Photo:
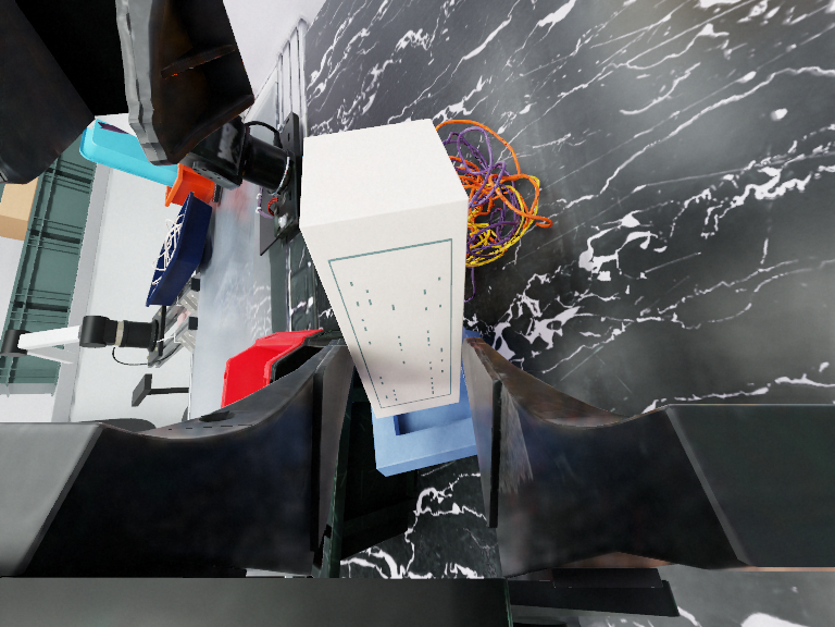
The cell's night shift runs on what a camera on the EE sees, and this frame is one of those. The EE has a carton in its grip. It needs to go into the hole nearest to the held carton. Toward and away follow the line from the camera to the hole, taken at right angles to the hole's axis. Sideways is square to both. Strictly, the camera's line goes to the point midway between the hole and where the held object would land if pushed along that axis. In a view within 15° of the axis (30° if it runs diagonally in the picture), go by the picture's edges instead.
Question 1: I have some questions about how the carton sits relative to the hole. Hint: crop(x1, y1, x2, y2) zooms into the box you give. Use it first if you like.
crop(100, 30, 590, 520)
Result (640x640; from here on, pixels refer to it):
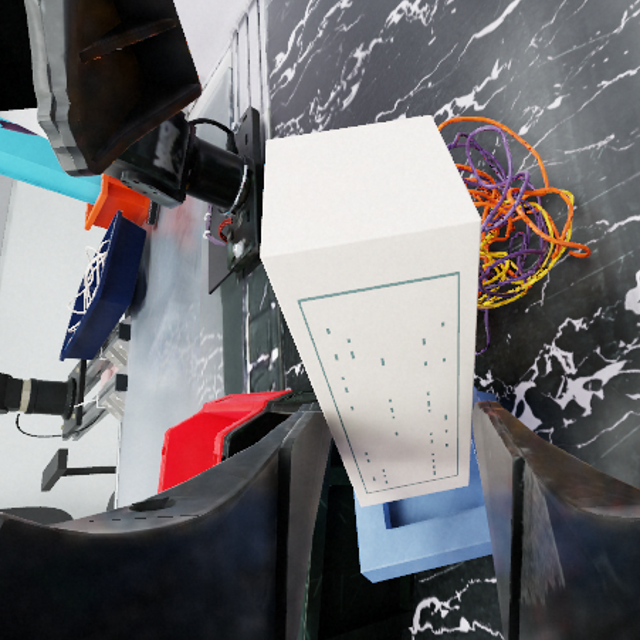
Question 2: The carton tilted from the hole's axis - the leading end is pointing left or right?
Left
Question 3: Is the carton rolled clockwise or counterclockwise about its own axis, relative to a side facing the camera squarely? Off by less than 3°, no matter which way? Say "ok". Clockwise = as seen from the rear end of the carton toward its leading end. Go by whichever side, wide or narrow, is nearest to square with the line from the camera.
ok
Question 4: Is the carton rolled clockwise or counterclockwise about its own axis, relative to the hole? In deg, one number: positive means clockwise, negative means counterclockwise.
-1
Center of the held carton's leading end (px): (404, 443)
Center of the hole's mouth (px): (426, 463)
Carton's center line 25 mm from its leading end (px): (399, 410)
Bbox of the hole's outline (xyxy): [373, 405, 489, 530]
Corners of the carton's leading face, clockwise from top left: (349, 405), (442, 388), (469, 485), (360, 507)
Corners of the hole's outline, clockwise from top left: (373, 429), (461, 405), (489, 504), (385, 530)
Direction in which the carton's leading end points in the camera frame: [0.07, 0.63, 0.78]
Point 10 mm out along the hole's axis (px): (422, 453)
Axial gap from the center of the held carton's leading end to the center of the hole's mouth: 23 mm
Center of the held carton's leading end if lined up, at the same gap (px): (416, 440)
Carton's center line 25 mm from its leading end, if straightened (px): (390, 412)
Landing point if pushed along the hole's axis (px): (415, 465)
